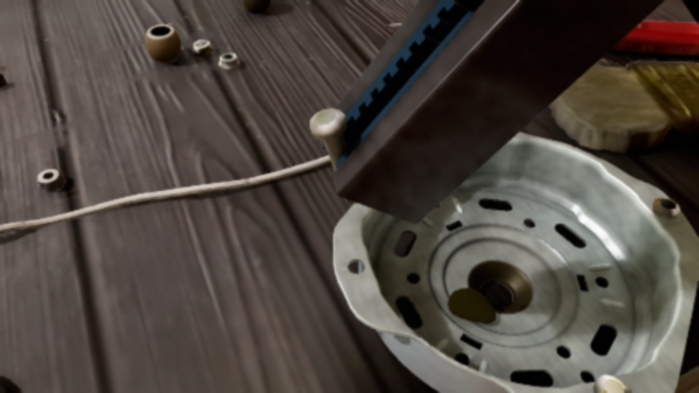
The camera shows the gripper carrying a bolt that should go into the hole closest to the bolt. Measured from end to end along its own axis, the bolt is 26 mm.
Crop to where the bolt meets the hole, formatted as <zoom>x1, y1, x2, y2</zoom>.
<zoom>230, 100, 460, 330</zoom>
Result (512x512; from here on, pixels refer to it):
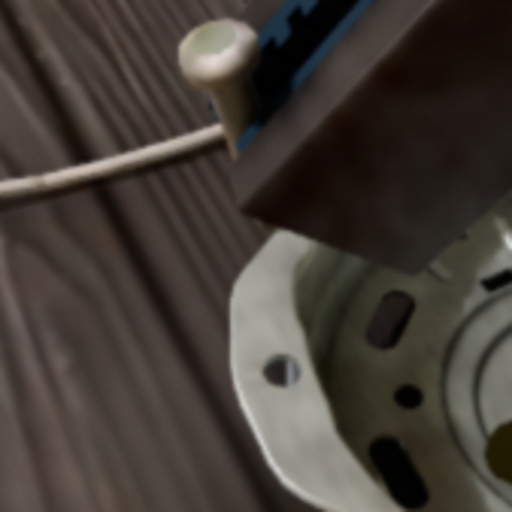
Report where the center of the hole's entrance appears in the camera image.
[282, 370]
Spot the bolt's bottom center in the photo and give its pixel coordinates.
[277, 220]
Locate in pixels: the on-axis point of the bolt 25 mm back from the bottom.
[216, 47]
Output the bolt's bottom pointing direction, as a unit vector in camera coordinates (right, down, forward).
[0.23, 0.62, 0.75]
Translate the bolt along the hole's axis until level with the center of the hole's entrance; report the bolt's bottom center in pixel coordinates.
[270, 350]
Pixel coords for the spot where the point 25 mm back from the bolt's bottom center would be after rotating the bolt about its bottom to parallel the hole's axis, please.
[288, 29]
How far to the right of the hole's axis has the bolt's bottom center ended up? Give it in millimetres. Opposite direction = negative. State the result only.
-1.5
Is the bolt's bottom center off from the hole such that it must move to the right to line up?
Yes
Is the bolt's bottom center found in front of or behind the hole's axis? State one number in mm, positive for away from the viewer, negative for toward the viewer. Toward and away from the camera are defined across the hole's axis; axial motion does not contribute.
+2.8
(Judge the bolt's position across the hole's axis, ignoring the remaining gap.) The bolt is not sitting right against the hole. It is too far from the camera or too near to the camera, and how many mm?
Too far from the camera, by 2.8 mm.
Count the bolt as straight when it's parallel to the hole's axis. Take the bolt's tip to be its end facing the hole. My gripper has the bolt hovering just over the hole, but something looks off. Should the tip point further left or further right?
Further left.
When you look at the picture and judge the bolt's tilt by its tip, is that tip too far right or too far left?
The tip is too far right.
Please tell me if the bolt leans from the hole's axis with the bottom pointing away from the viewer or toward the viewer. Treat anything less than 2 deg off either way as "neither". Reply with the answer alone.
Away
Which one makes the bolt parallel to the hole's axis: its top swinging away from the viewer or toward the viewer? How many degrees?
Away, 5 deg
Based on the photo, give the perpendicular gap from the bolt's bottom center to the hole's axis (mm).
3.2 mm
